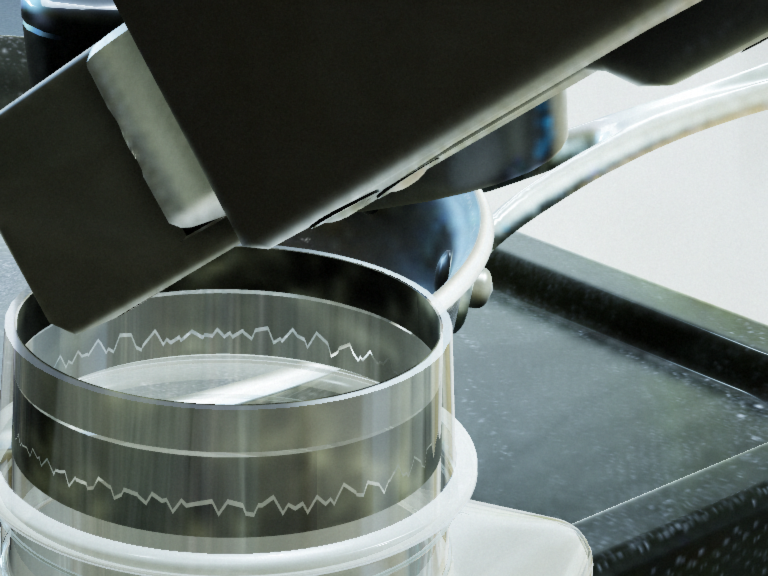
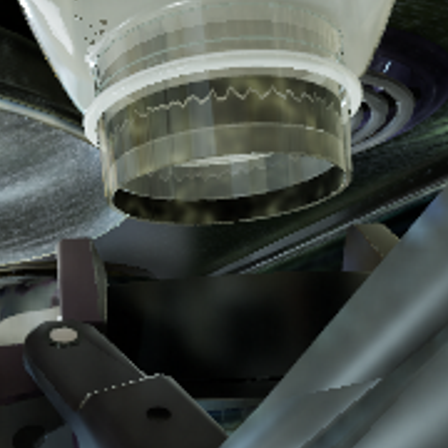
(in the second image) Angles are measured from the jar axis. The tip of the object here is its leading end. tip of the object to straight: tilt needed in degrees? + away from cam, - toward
+7°

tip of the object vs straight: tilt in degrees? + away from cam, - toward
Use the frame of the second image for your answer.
-7°

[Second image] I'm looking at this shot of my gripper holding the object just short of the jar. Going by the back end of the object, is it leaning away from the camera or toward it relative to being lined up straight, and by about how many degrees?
Away from the camera, 7°

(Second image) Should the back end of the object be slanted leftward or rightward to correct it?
It should be slanted rightward.

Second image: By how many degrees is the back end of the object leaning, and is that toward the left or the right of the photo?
2°, toward the left.

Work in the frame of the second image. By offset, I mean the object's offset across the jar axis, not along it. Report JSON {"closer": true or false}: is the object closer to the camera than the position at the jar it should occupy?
{"closer": true}

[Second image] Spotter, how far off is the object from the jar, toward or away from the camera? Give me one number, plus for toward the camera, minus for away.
+8.2 mm
